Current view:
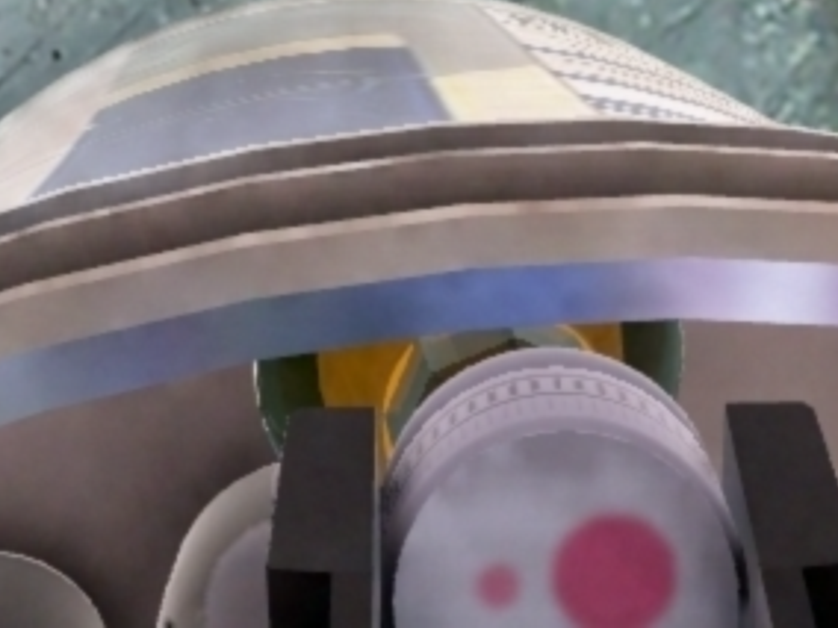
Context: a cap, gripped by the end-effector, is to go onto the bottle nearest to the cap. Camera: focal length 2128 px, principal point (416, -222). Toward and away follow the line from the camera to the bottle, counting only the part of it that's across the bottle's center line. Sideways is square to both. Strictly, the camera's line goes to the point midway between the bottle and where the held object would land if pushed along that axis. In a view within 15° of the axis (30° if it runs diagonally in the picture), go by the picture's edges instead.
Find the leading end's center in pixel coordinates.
(549, 516)
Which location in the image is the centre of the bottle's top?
(513, 457)
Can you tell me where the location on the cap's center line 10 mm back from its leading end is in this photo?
(557, 560)
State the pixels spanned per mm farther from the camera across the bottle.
9.9
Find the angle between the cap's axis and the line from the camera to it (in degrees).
20
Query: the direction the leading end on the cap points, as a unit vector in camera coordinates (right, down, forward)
[-0.01, -0.01, 1.00]
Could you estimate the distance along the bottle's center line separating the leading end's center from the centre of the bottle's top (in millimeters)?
30.3
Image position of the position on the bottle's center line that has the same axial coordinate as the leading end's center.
(564, 568)
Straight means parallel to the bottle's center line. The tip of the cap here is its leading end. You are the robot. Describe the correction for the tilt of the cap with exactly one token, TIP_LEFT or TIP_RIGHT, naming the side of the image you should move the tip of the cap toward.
TIP_LEFT
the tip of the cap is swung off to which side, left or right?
right
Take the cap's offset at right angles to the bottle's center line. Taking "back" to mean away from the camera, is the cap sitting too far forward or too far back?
too far forward
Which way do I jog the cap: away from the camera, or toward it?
away
